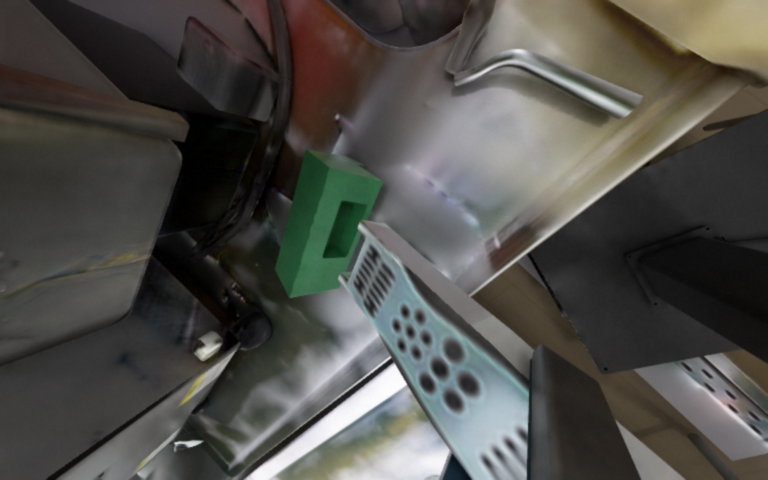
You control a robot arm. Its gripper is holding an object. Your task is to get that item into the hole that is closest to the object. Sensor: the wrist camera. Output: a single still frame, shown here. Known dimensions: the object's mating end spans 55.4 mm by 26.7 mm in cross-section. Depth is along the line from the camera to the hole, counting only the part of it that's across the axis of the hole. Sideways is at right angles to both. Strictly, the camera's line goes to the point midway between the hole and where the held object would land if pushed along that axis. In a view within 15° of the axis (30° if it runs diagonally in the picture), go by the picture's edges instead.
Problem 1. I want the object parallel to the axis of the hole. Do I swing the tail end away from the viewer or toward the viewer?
away

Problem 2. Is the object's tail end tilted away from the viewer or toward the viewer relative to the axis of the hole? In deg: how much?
3° toward

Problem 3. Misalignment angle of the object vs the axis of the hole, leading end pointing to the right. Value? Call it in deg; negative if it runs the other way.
1
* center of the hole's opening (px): [344, 231]
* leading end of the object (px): [360, 251]
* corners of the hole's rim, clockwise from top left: [341, 200], [368, 204], [346, 257], [320, 259]
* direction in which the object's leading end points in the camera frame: [-0.57, -0.53, 0.63]
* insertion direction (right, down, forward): [-0.60, -0.55, 0.58]
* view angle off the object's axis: 49°
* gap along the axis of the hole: 26.9 mm
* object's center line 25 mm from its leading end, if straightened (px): [379, 271]
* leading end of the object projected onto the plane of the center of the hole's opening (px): [343, 233]
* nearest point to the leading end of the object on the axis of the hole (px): [361, 249]
